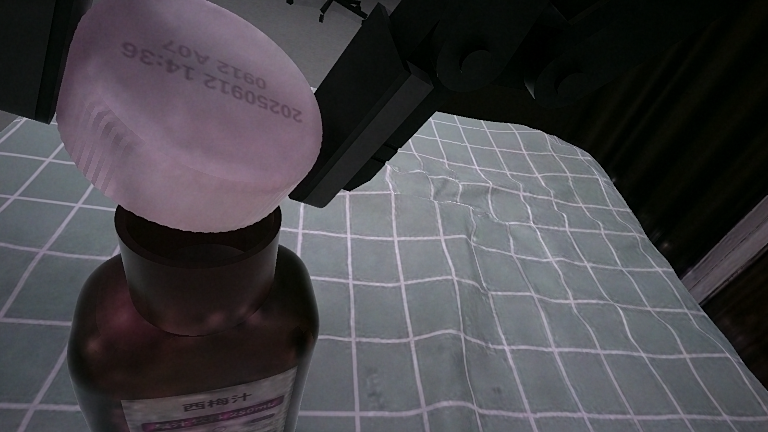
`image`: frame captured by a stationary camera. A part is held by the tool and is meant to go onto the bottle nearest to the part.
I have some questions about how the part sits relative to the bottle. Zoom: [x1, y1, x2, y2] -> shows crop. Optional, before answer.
[40, 52, 420, 432]
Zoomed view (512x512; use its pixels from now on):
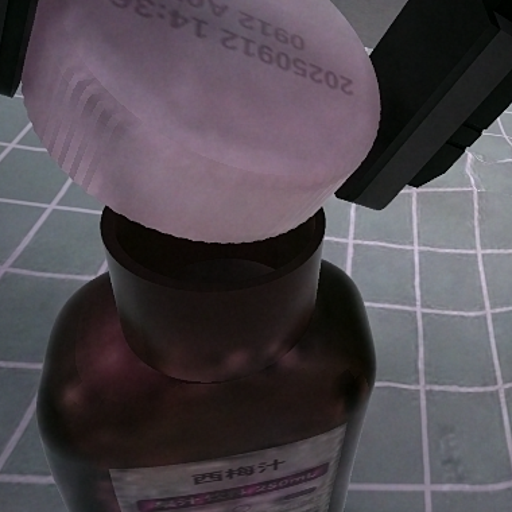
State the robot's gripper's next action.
Swing the part's tail end 19 deg left and 20 deg to the far side, pivoting on its leading end. Move the part 0.0019 m right and 0.0018 m to the far side. Then slide it straight on.
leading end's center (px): (204, 112)
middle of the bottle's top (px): (220, 215)
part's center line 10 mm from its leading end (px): (229, 68)
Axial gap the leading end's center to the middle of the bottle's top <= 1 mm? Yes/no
no
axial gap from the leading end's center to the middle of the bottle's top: 0.0210 m
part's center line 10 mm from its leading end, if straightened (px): (201, 46)
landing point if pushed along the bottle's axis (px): (208, 223)
